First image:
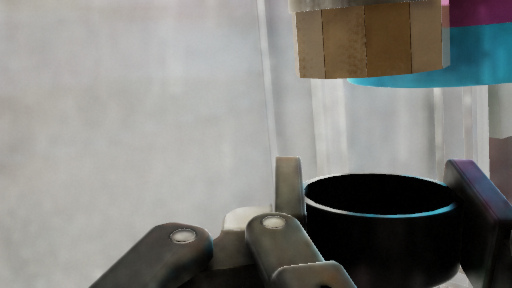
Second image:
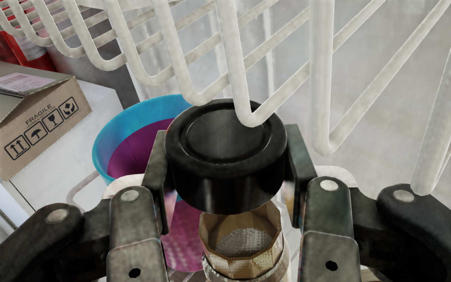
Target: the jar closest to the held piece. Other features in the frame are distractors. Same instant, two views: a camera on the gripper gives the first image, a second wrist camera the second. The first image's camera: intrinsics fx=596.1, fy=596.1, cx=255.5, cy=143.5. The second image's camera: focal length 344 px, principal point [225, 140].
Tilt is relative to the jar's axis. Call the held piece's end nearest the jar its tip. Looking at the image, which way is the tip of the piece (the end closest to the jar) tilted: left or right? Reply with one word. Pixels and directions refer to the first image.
right
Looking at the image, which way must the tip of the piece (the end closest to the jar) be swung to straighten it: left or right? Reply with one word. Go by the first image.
left
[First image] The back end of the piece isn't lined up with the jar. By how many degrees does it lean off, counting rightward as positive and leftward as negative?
-3.7°
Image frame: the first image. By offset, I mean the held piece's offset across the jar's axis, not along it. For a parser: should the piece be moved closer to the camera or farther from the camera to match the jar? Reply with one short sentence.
It should be moved closer to the camera.
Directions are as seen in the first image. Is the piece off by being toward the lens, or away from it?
Away from the lens, 2 mm.
